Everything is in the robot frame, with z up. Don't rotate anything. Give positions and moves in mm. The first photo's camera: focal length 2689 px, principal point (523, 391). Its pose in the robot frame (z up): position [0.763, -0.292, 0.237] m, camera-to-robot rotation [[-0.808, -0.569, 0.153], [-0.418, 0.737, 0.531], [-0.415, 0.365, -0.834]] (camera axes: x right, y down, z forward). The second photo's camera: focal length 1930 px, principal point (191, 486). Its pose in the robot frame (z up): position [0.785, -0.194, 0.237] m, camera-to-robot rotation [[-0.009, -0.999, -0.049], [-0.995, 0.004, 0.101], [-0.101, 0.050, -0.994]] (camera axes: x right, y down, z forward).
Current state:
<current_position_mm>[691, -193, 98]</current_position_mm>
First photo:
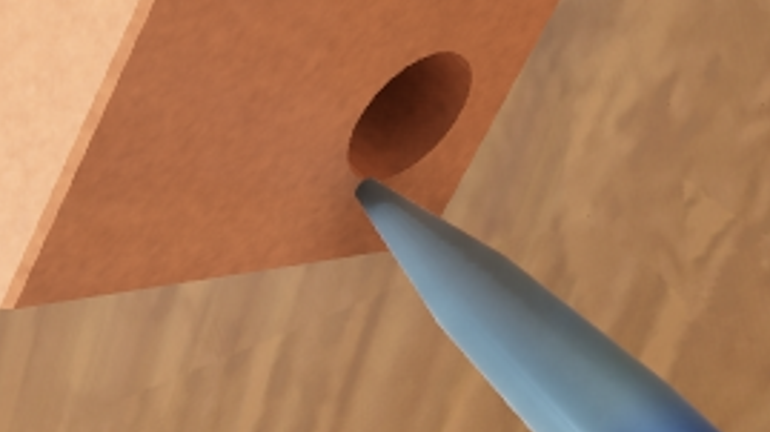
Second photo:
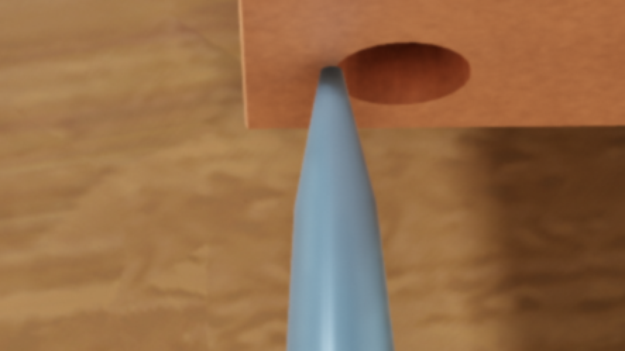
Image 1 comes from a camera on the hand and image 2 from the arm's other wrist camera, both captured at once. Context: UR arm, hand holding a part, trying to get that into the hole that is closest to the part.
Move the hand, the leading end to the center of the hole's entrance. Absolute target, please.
[691, -199, 96]
